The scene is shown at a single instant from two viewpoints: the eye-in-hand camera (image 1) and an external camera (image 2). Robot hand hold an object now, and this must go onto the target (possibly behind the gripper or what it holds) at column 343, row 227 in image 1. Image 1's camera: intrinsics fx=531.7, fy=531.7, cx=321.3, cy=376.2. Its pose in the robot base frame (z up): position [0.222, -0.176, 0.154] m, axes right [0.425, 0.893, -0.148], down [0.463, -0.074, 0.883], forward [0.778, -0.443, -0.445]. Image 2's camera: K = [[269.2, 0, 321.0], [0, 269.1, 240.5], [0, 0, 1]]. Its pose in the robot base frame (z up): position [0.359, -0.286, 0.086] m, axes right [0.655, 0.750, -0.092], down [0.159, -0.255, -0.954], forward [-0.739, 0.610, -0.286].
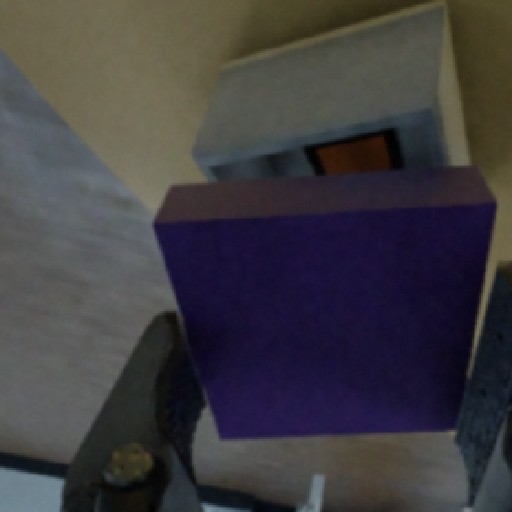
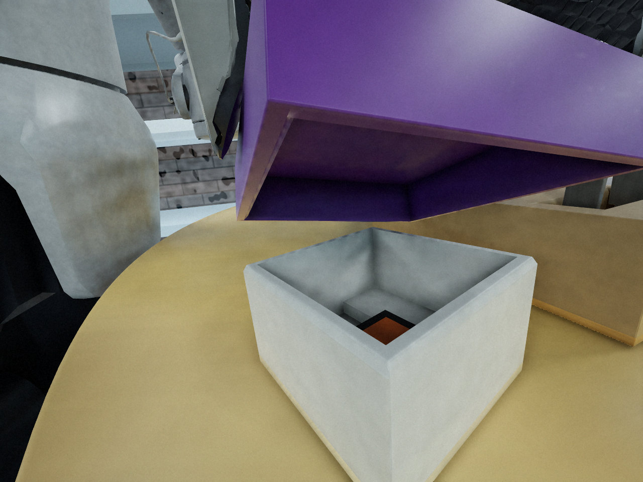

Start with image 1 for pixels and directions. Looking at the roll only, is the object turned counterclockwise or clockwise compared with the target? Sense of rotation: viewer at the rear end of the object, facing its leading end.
Clockwise
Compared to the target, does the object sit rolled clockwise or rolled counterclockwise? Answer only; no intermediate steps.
Clockwise
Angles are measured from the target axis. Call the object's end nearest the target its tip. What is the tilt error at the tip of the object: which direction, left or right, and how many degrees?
Left, 6°
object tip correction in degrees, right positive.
6
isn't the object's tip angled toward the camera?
no
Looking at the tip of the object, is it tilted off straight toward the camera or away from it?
Away
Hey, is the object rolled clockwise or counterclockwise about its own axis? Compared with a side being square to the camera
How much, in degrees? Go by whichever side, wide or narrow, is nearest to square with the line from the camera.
Counterclockwise, 3°
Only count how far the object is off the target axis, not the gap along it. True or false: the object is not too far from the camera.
False
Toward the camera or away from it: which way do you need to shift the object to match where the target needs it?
Toward
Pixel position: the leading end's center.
(330, 300)
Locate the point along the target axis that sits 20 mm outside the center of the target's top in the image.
(332, 289)
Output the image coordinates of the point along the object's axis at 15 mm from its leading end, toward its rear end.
(331, 338)
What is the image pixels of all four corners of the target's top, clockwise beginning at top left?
(189, 158), (436, 102), (471, 283), (287, 301)
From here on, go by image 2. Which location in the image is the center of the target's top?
(376, 261)
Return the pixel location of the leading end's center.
(386, 201)
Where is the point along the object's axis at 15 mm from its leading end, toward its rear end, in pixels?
(382, 140)
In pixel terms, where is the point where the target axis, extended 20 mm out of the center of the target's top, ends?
(374, 190)
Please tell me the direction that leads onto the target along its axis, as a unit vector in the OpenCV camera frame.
[0.09, 0.95, 0.29]
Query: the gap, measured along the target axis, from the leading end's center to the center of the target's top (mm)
18 mm
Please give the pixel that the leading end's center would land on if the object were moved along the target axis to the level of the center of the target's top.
(388, 270)
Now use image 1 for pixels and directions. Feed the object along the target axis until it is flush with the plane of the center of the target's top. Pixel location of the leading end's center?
(340, 246)
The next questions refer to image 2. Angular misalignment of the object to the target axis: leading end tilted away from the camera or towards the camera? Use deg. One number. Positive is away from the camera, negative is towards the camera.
-21
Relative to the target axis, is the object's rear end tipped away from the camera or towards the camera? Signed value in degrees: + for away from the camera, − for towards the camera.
+21
